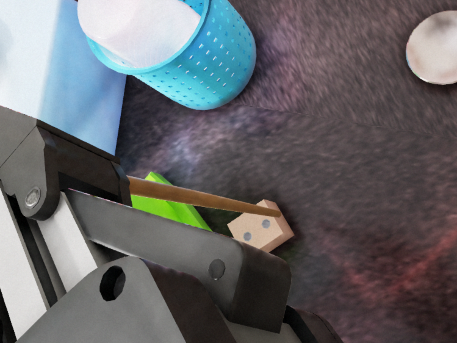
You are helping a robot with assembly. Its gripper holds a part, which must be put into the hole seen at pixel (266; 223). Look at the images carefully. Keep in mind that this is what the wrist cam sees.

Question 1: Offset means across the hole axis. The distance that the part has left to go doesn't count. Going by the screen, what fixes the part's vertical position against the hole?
Bring it lower
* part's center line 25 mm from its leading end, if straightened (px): (263, 210)
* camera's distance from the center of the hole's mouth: 40.3 cm
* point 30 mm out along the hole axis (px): (249, 220)
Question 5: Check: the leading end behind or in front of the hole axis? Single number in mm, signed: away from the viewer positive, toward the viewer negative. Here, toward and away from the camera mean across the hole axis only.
-16
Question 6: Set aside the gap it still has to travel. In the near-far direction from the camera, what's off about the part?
It's too near the camera.
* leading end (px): (277, 214)
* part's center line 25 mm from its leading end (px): (263, 211)
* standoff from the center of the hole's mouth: 25 mm
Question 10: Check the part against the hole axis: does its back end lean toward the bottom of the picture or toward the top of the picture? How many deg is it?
1° down
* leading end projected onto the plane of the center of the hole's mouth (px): (290, 217)
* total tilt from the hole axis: 1°
